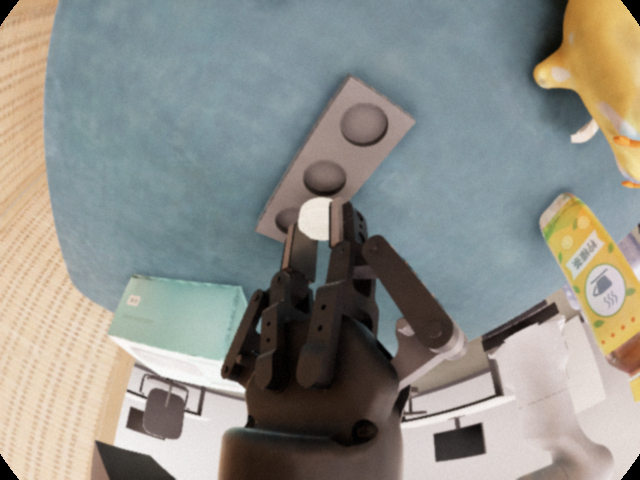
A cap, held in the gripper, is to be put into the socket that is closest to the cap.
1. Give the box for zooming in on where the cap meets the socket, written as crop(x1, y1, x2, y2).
crop(260, 120, 390, 250)
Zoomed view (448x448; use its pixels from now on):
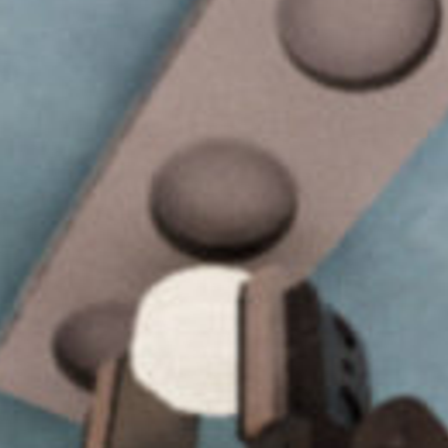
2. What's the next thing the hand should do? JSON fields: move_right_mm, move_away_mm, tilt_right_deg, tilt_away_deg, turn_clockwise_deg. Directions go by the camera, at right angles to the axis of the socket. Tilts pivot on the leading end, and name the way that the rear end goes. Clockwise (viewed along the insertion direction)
{"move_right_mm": 1.2, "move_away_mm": -12.8, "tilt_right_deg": 0, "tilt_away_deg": -5, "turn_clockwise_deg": 0}
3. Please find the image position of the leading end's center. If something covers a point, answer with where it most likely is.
[213, 321]
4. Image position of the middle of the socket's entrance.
[222, 203]
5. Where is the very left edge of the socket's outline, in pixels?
[147, 201]
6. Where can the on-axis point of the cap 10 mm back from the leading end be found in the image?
[212, 359]
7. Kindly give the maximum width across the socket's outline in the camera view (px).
150
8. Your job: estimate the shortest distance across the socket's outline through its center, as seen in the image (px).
125
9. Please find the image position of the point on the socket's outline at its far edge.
[221, 263]
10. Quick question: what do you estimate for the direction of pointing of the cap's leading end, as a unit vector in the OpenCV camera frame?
[0.03, -0.77, 0.64]
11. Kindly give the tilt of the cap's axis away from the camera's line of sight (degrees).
45
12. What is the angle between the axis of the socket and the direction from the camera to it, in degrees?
32
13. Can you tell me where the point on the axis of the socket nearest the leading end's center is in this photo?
[221, 267]
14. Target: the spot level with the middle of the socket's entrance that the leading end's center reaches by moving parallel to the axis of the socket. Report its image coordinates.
[215, 255]
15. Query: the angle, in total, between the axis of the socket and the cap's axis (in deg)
5
